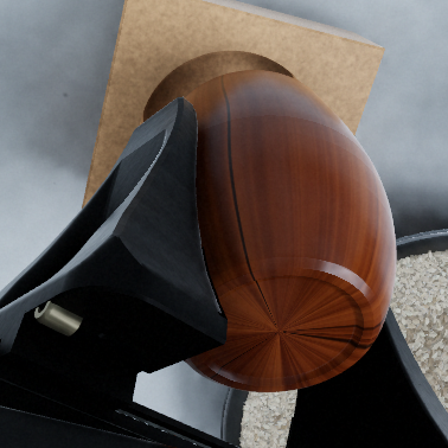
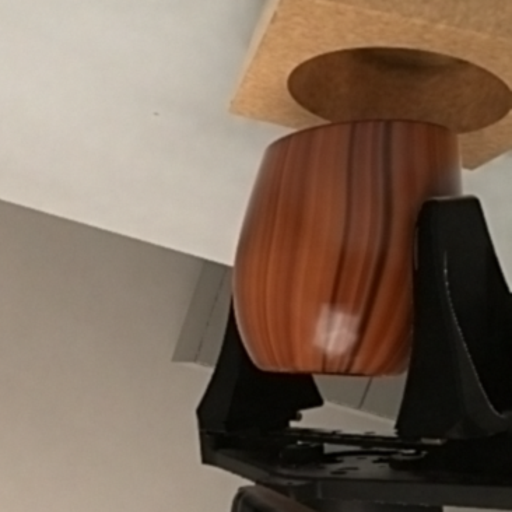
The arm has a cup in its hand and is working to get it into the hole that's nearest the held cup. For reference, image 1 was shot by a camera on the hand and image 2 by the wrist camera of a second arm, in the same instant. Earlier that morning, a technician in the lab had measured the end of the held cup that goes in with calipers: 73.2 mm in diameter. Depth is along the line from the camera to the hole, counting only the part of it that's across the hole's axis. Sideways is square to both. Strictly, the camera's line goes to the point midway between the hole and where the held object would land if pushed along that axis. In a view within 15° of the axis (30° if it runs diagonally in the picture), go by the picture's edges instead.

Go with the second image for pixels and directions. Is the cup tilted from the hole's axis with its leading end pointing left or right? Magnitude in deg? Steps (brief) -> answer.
Leading end at [356, 148]
50 mm back along its center line: [337, 288]
If it were straight, that would be at [306, 283]
The difference has a component of 30.9 px right
At about 2.85 px/mm, that's 30.9 / 2.85 = 10.8 mm
Its back end leans asin(10.8 / 50) = 12° that way, so its leading end points left
So: Left, 12°

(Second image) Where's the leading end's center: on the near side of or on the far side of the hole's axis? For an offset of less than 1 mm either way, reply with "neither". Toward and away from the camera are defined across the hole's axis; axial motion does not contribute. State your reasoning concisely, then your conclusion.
The second image: leading end at [356, 148], hole at [392, 96]
The first image: leading end at [249, 144], hole at [229, 138]
Let g be the gap along the axis, d the offset away from the second image's camera, and s the offset to the right in the second image
s ≈ -5.7 mm
In the second image it looks 17.5 mm out along the axis: 0.93 g + 0.37 d = 17.5
In the first image it looks 6.8 mm across the axis (right is positive): -0.96 d - 0.28 s = 6.8
Solving: g = 21.0 mm, d = -5.4 mm
So: Near side
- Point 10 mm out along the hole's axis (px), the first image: [231, 147]
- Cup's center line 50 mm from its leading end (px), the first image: [264, 240]
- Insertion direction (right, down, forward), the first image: [-0.10, -0.30, 0.95]
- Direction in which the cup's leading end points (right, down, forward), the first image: [-0.06, -0.50, 0.87]
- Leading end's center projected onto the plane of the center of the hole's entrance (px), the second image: [377, 88]
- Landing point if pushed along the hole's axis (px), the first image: [243, 126]

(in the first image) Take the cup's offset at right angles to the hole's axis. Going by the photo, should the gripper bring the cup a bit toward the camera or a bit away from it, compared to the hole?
A bit away from the camera, 3.6 mm.
